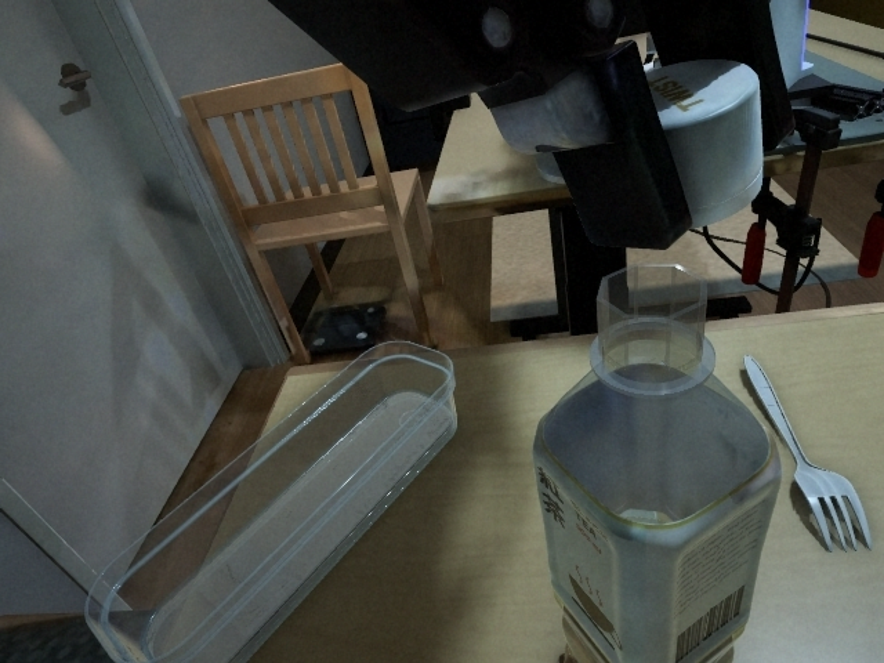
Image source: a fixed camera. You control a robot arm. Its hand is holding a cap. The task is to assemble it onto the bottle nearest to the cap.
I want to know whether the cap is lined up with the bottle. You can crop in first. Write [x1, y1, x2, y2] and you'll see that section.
[460, 40, 810, 390]
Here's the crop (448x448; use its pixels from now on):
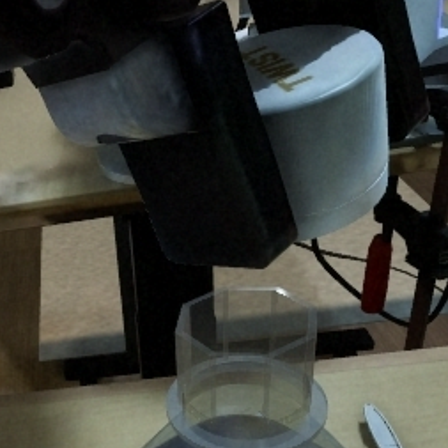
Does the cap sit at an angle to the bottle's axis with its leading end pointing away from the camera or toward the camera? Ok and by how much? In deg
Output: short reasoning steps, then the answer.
If it were straight, the cap would be seen about 67° from end-on
It's seen about 58° from end-on
Its rear end leans 67 - 58 = 9° toward the camera, so its leading end points away from the camera
=> Away, 9°
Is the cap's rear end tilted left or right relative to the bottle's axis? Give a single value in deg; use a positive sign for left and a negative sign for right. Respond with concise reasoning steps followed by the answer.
Leading end at [282, 189]
20 mm back along its center line: [274, 76]
If it were straight, that would be at [288, 67]
The difference has a component of 14.1 px left
At about 7.08 px/mm, that's 14.1 / 7.08 = 2.0 mm
Its rear end leans asin(2.0 / 20) = 6° that way, so its leading end points right
=> +6
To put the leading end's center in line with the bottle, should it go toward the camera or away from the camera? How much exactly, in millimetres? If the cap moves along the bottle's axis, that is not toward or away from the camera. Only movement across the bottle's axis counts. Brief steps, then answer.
Leading end at [282, 189], bottle at [245, 319]
Gap along the axis ≈ 24.9 mm
Pushed straight on, it lands at [277, 313]
Its miss has a component of 6.4 px away from the camera
Scale that way ≈ 2.83 px/mm
Offset = 6.4 / 2.83 = 2.3 mm
=> Toward, 2.3 mm
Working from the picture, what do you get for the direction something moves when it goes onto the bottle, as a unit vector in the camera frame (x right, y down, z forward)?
[0.20, 0.80, 0.57]
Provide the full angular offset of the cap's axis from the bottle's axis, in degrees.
10°
